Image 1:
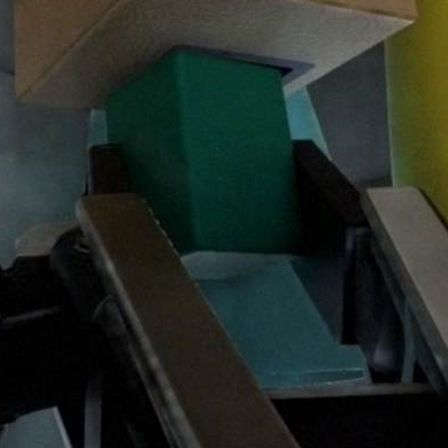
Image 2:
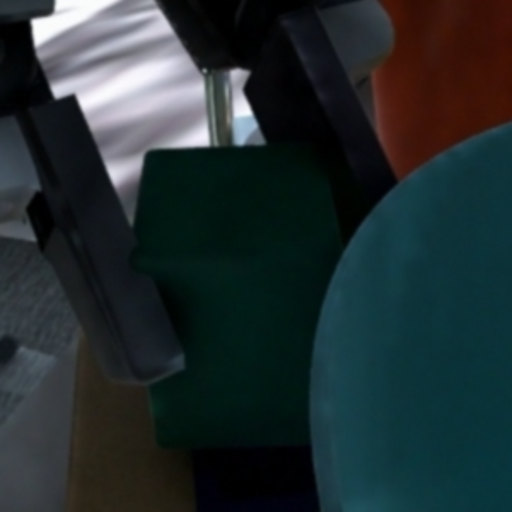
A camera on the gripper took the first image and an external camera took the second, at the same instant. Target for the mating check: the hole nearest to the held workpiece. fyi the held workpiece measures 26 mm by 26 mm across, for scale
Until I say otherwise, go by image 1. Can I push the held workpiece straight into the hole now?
No. Roll the held workpiece 6 degrees counterclockwise, as seen from its rear end. Move the held workpiece 3 mm right and 9 mm to the far side. Then guide it straight in.
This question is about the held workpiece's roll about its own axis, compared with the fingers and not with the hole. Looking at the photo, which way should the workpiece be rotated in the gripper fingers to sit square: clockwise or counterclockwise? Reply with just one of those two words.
counterclockwise
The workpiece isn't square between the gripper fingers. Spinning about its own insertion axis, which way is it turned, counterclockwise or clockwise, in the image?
clockwise
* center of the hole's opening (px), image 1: x=206, y=85
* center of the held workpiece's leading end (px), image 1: x=190, y=81
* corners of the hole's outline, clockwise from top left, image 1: x=121, y=101, x=183, y=52, x=296, y=68, x=225, y=112
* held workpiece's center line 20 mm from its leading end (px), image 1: x=201, y=180
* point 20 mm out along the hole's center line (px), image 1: x=217, y=178
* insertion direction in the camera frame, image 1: [-0.07, -0.90, 0.43]
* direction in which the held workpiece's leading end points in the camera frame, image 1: [-0.07, -0.90, 0.42]
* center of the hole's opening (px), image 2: x=296, y=412
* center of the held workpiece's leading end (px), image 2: x=243, y=379
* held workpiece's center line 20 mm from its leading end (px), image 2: x=237, y=284
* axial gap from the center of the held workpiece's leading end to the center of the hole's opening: 2 mm
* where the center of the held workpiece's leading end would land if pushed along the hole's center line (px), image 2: x=243, y=389
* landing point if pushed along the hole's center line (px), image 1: x=189, y=71
